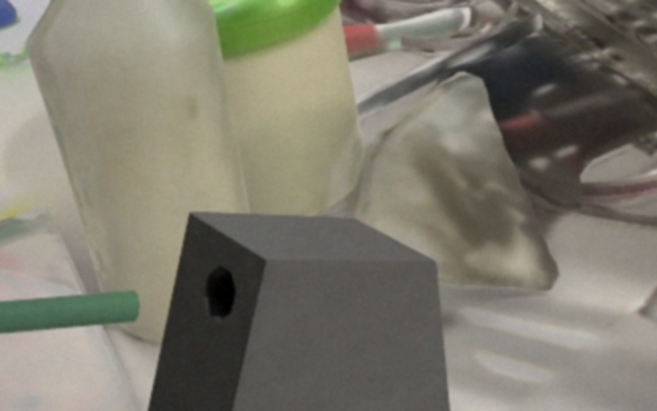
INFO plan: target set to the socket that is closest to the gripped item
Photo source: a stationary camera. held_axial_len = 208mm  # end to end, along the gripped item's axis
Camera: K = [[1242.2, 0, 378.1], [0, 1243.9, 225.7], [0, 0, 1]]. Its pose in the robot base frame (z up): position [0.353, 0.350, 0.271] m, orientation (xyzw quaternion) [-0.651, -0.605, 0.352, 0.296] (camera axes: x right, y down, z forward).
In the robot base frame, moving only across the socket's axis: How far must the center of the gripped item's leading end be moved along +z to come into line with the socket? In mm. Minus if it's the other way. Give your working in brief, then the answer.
Move toward the bottom of the picture ≈ -1.7 mm, along [0.62, -0.08, -0.78]
Move to the far side ≈ -0.2 mm, along [-0.59, -0.70, -0.41]
z: -1.7 × -0.78 + -0.2 × -0.41 = 1.4 mm
Answer: 1.4
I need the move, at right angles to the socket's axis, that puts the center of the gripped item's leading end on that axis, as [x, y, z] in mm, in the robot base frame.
[-1.0, 0.3, 1.4]
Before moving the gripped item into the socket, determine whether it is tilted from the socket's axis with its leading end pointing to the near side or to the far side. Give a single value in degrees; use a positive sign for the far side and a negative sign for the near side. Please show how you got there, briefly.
Leading end at (135, 306)
10 mm back along its center line: (78, 310)
If it were straight, that would be at (81, 307)
The difference has a component of 4.0 px to the far side
At about 2.98 px/mm, that's 4.0 / 2.98 = 1.3 mm
Its tail end leans asin(1.3 / 10) = 7° that way, so its leading end points to the near side
Answer: -7
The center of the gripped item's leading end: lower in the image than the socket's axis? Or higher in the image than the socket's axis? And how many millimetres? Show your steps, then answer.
Leading end at (135, 306), socket at (219, 294)
Gap along the axis ≈ 16.9 mm
Pushed straight in, it lands at (218, 304)
Its miss has a component of 9.8 px toward the bottom of the picture
Scale that way ≈ 5.66 px/mm
Offset = 9.8 / 5.66 = 1.7 mm
Answer: Lower, 1.7 mm
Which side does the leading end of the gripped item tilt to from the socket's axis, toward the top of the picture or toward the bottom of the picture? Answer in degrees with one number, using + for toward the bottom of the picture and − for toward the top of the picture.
-3
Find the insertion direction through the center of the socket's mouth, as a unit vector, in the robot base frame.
[-0.51, 0.71, -0.48]
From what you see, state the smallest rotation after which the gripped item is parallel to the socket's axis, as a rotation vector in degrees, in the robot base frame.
[-7, -2, 5]
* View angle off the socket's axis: 56°
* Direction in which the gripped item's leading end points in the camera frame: [0.83, -0.04, 0.56]
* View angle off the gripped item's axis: 67°
